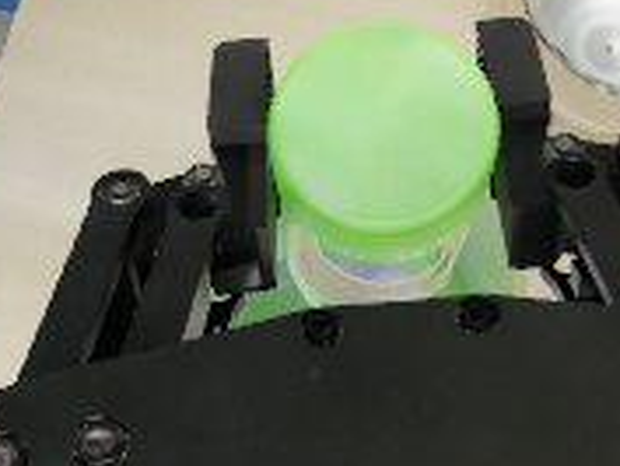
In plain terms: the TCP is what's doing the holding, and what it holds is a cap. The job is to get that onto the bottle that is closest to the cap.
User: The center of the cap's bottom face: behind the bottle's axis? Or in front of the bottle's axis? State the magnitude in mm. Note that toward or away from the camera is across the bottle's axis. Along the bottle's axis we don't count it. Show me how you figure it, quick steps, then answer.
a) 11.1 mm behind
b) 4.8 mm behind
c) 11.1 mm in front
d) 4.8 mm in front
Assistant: Lower end at (382, 160), bottle at (383, 210)
Gap along the axis ≈ 7.6 mm
Pushed straight on, it lands at (378, 177)
Its miss has a component of 31.1 px away from the viewer
Scale that way ≈ 6.54 px/mm
Offset = 31.1 / 6.54 = 4.8 mm
Final answer: b
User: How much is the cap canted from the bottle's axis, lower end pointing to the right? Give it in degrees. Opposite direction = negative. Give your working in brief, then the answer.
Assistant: Lower end at (382, 160)
10 mm back along its center line: (381, 139)
If it were straight, that would be at (387, 136)
The difference has a component of 5.8 px to the left
At about 7.59 px/mm, that's 5.8 / 7.59 = 0.8 mm
Its rear end leans asin(0.8 / 10) = 5° that way, so its lower end points to the right
Final answer: 5
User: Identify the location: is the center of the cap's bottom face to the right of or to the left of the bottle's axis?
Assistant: left
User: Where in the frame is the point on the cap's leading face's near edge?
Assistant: (358, 263)
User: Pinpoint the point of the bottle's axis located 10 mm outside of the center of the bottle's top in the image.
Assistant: (388, 189)
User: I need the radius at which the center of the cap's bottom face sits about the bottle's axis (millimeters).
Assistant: 5.1 mm
